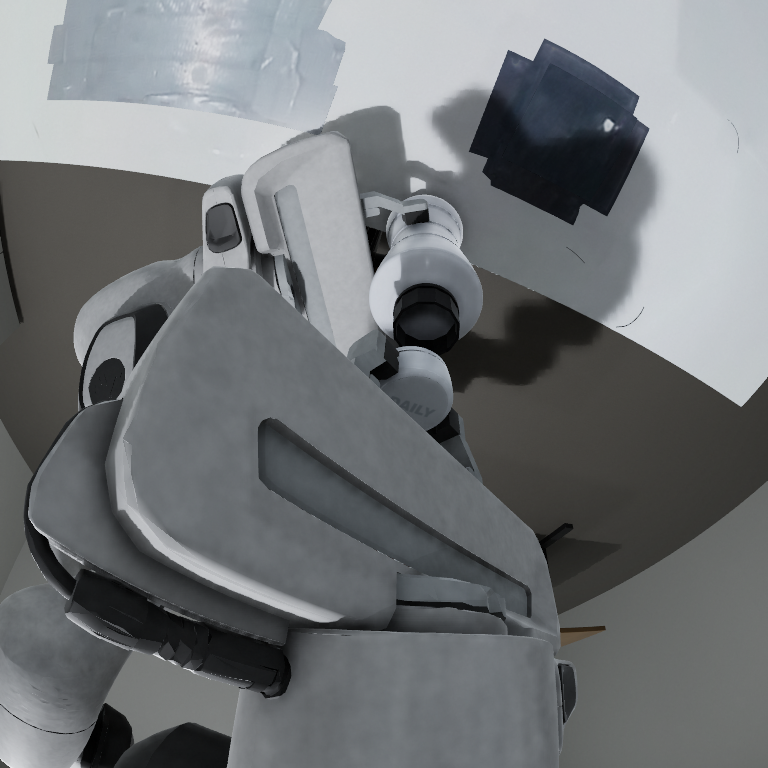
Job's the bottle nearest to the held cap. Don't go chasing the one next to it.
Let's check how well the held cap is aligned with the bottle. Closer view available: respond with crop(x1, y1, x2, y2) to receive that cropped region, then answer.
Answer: crop(340, 280, 500, 440)
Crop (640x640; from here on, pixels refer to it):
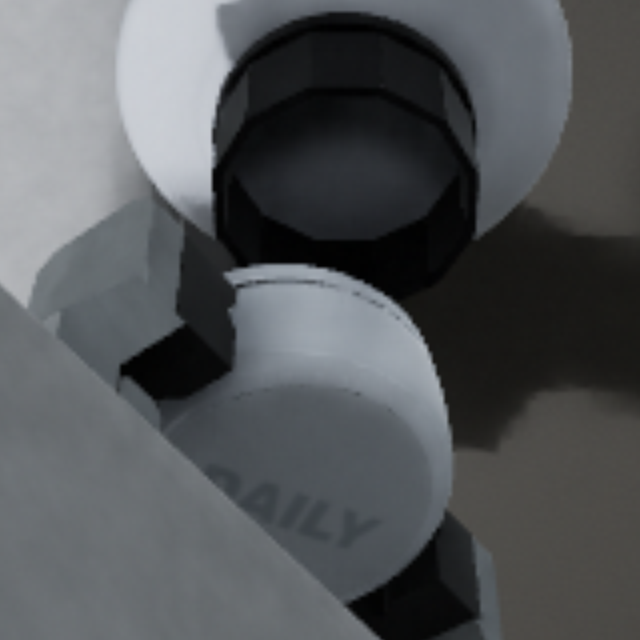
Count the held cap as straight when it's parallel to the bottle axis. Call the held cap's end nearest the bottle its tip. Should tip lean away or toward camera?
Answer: toward
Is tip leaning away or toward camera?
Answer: away
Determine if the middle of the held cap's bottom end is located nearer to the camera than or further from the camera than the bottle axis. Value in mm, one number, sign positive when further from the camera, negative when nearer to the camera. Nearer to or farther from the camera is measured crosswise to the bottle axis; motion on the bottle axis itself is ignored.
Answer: 15.4
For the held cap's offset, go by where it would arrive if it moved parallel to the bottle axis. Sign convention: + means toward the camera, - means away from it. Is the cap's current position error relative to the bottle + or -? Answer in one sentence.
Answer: The error is -.
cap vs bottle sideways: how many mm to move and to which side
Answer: 8.6 mm, right
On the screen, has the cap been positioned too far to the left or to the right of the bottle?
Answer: It has been positioned too far to the left.
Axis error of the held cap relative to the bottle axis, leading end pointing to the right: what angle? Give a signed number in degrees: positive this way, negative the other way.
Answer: -8
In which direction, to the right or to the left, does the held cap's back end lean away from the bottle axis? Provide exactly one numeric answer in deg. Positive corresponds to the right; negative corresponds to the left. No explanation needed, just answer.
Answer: 8
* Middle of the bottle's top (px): (344, 204)
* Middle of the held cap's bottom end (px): (271, 404)
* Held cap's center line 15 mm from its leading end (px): (286, 481)
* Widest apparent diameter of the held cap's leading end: 329 px
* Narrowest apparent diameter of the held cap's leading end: 264 px
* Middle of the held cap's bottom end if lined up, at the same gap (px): (346, 303)
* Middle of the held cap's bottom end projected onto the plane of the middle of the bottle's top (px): (276, 301)
